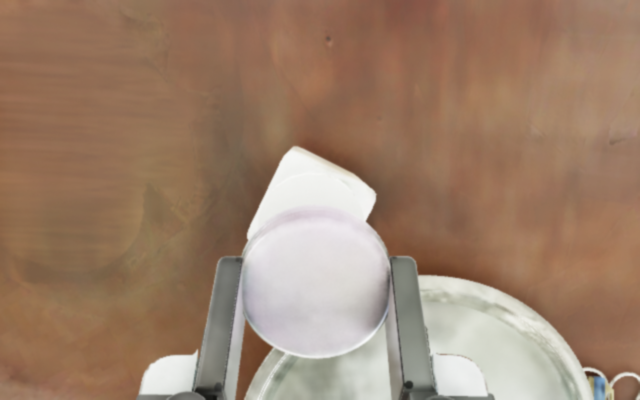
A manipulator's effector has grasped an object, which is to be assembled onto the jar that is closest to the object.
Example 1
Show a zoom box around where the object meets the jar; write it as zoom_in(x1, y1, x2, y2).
zoom_in(130, 130, 400, 400)
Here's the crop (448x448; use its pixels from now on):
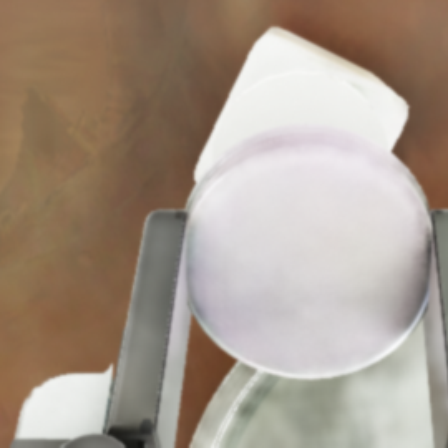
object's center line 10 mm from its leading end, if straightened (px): (308, 259)
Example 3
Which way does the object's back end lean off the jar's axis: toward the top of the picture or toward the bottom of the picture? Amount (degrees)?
down, 8°
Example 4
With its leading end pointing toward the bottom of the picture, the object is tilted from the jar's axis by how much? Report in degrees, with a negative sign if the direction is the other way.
-8
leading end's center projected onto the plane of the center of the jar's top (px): (305, 198)
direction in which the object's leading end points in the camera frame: [-0.02, -0.27, 0.96]
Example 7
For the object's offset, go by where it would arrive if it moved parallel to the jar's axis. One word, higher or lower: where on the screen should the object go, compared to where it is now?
higher
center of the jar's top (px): (301, 162)
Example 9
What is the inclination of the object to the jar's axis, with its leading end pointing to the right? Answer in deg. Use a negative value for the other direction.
0
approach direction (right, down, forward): [-0.02, -0.13, 0.99]
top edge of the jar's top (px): (300, 73)
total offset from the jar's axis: 8.0 mm
